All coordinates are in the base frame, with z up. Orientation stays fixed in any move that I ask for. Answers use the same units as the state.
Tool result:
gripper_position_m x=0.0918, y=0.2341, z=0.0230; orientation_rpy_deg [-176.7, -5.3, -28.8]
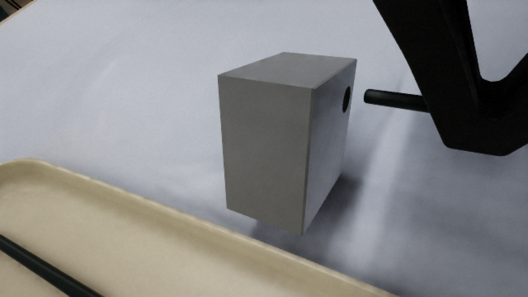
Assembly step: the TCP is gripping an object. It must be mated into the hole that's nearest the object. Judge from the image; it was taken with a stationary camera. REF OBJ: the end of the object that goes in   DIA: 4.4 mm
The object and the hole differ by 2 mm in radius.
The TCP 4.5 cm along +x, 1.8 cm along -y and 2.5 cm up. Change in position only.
x=0.0450, y=-0.0180, z=0.0250
